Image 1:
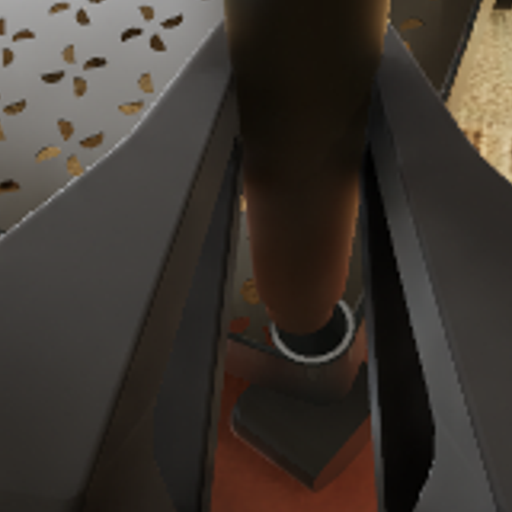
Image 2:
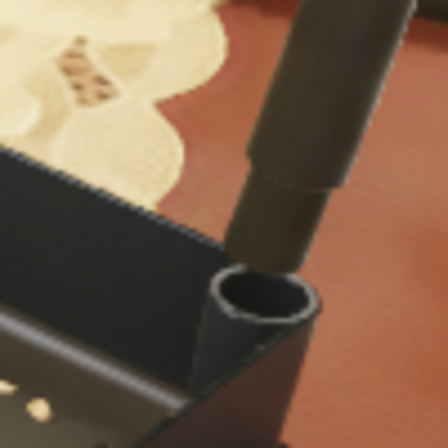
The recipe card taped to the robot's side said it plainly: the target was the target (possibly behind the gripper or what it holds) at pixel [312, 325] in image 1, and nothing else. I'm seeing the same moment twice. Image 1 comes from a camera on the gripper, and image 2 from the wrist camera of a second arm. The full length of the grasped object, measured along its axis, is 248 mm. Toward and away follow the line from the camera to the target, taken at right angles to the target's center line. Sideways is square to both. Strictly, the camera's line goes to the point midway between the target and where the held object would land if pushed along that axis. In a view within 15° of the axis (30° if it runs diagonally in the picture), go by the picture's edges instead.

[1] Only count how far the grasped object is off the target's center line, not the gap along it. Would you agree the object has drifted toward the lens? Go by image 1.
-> No
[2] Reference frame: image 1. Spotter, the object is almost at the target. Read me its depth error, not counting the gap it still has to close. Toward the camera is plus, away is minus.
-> -2 mm
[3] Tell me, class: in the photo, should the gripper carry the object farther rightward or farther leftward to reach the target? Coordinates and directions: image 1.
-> It should carry it farther rightward.
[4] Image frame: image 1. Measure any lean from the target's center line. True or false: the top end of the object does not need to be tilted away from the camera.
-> False
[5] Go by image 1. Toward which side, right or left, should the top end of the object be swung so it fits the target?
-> left
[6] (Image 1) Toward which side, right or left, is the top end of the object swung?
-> right
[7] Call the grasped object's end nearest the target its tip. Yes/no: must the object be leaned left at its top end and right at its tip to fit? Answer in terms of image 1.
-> yes
